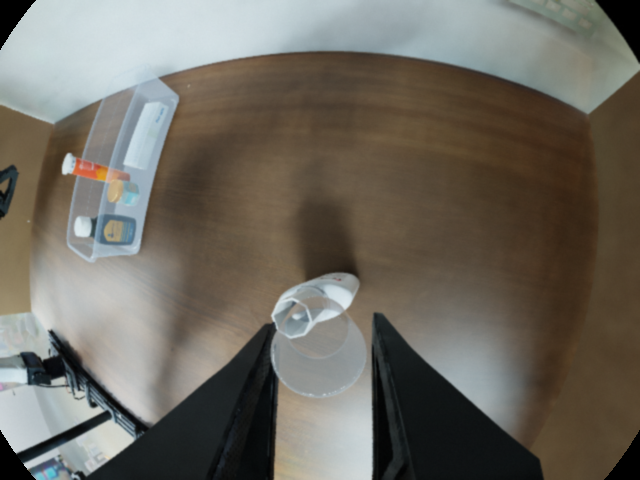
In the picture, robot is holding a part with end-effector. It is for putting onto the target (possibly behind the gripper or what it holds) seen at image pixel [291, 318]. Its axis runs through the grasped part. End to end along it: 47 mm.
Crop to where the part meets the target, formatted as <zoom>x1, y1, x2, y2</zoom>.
<zoom>210, 230, 430, 450</zoom>
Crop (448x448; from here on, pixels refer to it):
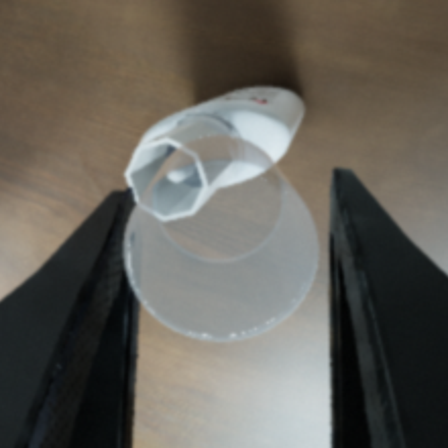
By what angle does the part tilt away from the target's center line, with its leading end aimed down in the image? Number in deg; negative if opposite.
+6
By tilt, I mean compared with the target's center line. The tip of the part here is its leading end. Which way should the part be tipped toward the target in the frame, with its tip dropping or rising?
rising
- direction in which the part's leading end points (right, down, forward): [-0.01, 0.15, 0.99]
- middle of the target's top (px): (165, 180)
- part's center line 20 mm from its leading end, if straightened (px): (196, 228)
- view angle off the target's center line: 24°
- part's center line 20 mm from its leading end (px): (219, 219)
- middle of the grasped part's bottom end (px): (219, 200)
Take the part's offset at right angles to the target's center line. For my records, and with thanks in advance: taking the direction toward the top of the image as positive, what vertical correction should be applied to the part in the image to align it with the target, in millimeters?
-3.3 mm
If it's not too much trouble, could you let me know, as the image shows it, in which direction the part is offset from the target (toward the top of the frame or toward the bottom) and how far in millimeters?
Toward the top of the frame, 3.3 mm
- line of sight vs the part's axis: 11°
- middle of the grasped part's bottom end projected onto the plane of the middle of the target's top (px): (240, 174)
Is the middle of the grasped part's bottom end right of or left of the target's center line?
right
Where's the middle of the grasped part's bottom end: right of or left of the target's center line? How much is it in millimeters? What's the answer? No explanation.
22.4 mm right
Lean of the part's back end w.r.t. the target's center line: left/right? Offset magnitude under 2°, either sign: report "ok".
right
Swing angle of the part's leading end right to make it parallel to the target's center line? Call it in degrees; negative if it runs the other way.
+14
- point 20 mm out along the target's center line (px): (140, 198)
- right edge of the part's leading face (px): (286, 200)
